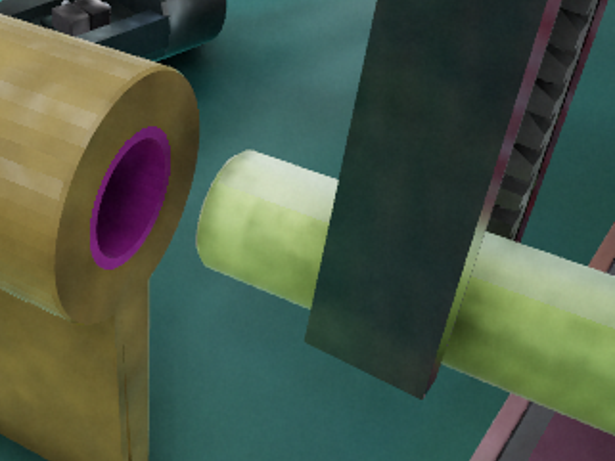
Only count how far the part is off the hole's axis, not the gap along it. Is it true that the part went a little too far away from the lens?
Yes

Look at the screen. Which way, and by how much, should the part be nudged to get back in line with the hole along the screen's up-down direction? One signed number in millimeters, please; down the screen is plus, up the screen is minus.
+3.0 mm

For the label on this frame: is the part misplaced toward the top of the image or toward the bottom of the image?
Top

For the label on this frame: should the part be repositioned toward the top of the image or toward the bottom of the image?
Bottom
